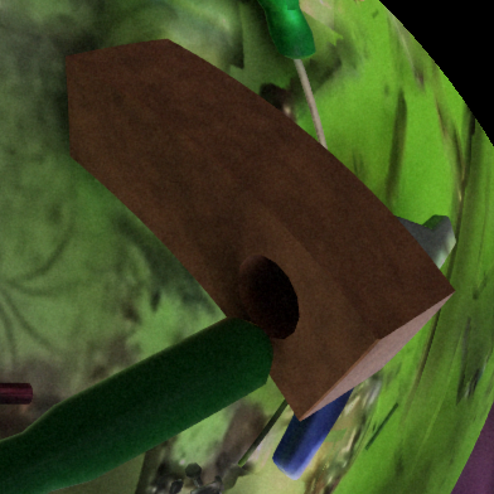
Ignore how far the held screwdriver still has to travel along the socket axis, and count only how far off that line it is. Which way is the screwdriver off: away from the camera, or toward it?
away

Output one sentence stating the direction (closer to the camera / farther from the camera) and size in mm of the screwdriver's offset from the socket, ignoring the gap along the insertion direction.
The screwdriver is 10.0 mm farther from the camera.

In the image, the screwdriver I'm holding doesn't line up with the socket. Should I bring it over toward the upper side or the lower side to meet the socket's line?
upper

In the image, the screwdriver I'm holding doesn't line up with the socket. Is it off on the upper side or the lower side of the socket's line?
lower

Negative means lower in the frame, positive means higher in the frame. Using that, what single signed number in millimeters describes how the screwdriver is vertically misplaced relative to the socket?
-8.1 mm
